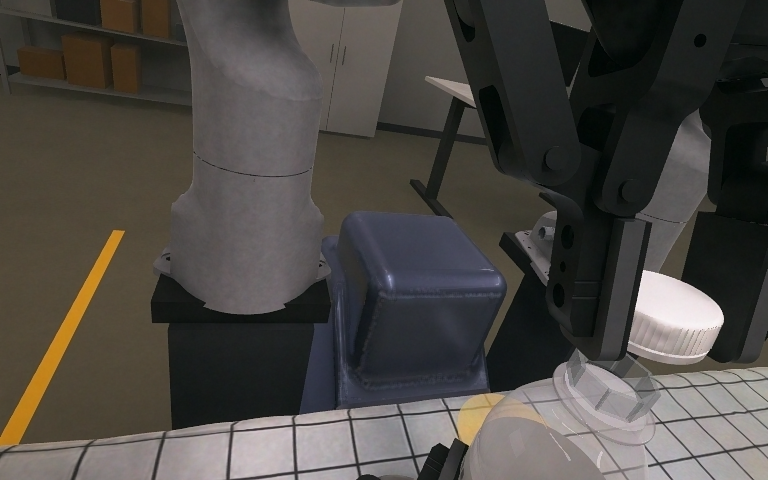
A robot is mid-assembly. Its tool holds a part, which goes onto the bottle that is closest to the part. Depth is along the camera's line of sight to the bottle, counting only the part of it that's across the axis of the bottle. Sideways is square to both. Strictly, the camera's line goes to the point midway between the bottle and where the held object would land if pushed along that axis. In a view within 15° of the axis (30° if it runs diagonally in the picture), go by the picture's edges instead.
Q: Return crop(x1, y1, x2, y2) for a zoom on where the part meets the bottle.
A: crop(548, 250, 768, 470)
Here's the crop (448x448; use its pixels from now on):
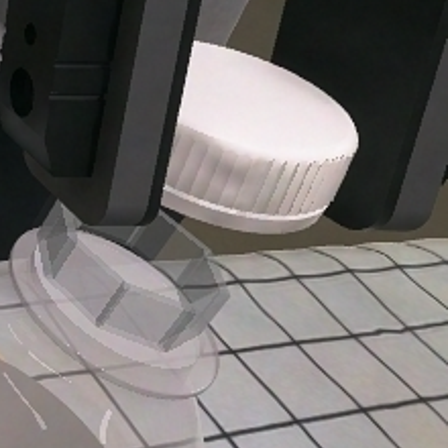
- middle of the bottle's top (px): (141, 244)
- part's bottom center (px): (196, 161)
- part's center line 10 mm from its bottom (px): (221, 101)
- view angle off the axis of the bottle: 59°
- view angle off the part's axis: 61°
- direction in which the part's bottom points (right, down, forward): [-0.07, 0.90, 0.43]
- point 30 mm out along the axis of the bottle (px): (253, 83)
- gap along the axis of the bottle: 15.9 mm
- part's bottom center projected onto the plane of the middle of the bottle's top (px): (140, 241)
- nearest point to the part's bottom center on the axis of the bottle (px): (197, 164)
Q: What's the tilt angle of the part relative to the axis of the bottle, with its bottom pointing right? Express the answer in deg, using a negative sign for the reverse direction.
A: 9
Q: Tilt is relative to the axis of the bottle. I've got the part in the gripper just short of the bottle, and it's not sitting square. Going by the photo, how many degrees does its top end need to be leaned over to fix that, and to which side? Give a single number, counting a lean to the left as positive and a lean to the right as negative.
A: -9°
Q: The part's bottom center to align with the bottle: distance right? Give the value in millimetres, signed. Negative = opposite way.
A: 0.3
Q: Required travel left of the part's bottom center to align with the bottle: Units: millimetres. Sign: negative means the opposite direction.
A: -0.3
